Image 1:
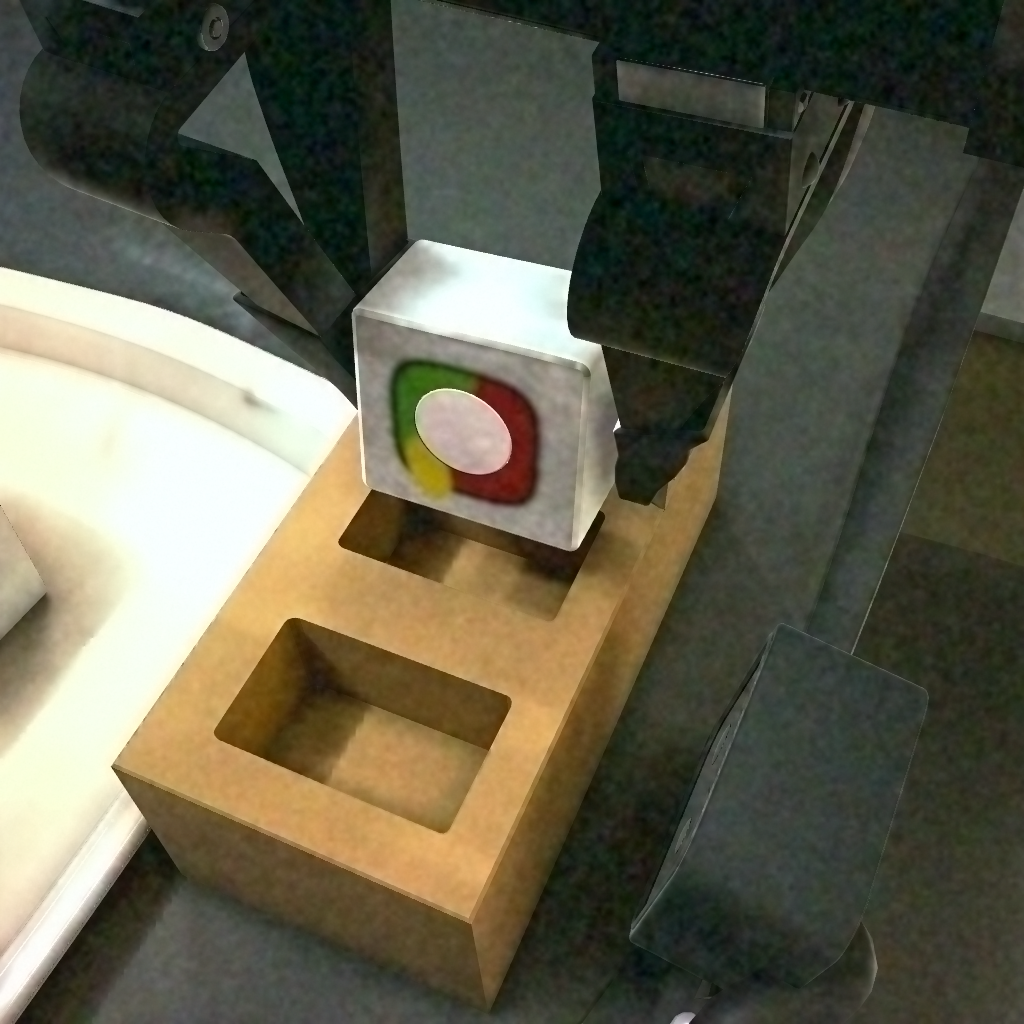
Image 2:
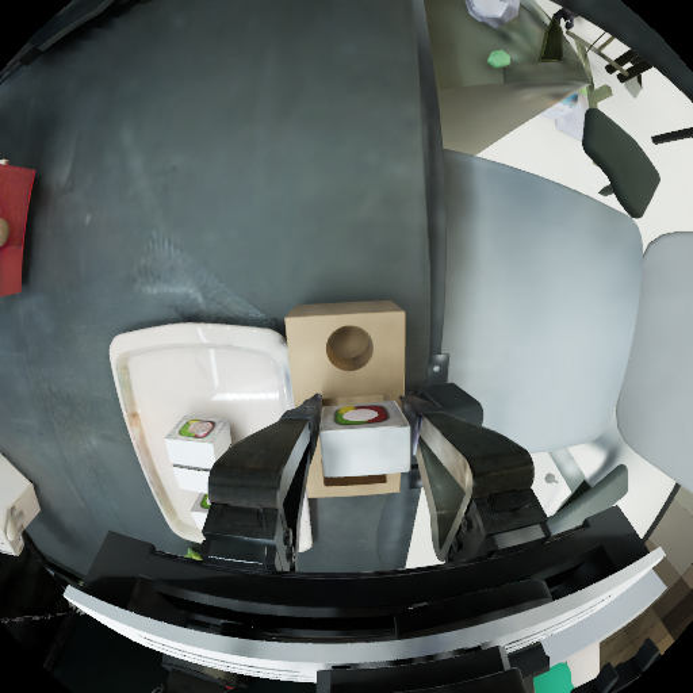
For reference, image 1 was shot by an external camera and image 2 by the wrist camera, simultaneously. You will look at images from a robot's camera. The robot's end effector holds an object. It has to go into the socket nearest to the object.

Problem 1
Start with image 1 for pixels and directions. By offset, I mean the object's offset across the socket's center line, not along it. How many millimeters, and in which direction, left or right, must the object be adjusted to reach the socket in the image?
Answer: 4.3 mm, left

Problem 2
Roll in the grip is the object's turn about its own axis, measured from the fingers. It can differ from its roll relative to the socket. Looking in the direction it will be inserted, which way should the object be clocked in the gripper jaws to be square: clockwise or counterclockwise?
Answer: Clockwise

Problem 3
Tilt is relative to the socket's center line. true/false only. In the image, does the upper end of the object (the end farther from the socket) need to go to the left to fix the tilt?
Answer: true

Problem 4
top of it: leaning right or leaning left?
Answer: right

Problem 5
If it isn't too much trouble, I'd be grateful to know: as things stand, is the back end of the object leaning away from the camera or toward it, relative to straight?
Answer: Away

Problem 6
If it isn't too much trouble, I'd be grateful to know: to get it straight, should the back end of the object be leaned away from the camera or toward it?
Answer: Toward

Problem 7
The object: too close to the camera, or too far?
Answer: Too far

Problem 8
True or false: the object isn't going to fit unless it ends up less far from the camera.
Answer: True

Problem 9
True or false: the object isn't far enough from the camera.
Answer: False
